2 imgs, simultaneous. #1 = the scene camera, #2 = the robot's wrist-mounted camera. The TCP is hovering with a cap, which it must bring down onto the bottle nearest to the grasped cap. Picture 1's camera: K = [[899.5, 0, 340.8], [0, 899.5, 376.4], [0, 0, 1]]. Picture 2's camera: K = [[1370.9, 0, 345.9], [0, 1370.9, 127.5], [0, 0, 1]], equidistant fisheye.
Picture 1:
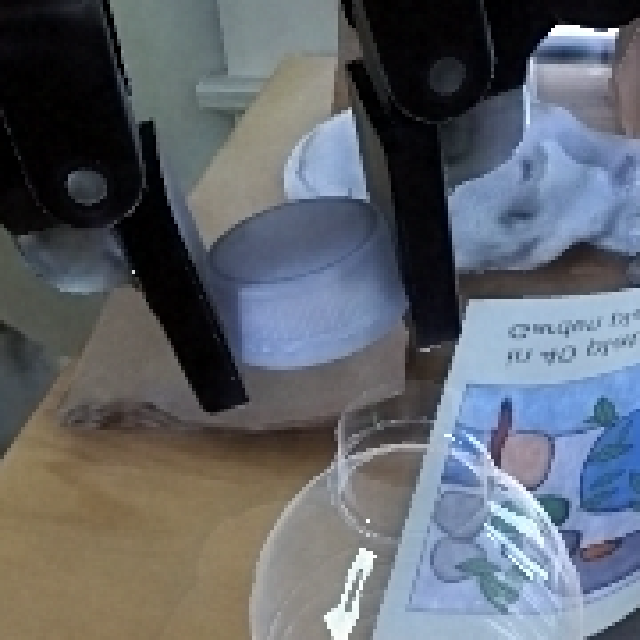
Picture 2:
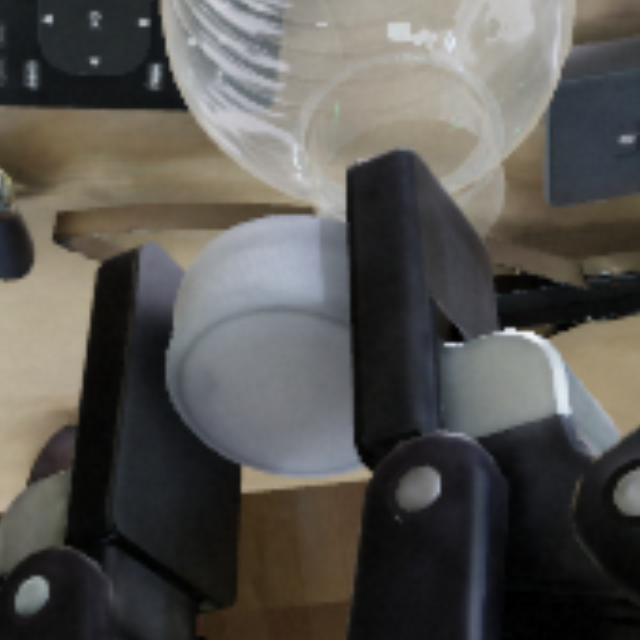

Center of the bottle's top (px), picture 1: (412, 473)
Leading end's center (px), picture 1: (315, 311)
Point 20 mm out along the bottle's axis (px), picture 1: (411, 381)
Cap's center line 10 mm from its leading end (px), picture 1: (297, 250)
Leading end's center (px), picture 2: (306, 318)
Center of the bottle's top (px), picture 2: (399, 150)
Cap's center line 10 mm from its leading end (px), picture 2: (294, 380)
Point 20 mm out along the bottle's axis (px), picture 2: (422, 251)
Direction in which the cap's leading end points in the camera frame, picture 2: [0.10, -0.54, 0.84]
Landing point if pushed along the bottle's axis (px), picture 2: (288, 154)
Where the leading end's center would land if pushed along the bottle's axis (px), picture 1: (329, 456)

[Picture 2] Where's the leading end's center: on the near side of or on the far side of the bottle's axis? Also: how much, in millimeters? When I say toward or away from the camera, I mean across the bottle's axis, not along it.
2.3 mm to the near side

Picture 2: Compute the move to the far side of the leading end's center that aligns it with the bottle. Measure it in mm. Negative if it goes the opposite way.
2.3

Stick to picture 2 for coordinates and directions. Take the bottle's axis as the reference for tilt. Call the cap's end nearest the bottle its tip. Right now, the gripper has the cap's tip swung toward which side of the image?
Right

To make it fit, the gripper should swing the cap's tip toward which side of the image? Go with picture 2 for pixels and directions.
Left

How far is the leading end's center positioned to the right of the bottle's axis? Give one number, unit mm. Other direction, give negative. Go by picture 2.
-14.1

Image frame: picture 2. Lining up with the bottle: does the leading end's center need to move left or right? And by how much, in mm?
14.1 mm right

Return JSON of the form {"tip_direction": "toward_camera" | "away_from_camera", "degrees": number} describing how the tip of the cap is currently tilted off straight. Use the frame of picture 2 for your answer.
{"tip_direction": "away_from_camera", "degrees": 4}

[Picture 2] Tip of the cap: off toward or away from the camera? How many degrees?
Away, 4°

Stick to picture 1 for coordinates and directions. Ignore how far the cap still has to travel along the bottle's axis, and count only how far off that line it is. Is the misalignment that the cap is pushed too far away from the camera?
Yes

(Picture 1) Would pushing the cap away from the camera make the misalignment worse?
Yes

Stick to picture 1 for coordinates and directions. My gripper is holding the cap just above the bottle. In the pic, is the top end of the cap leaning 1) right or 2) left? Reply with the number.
2

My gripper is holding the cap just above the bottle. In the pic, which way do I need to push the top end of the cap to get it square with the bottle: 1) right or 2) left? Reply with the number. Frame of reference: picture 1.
1

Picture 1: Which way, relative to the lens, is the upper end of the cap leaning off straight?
Away from the lens

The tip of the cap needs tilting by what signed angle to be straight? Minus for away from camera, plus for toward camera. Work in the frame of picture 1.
-6°
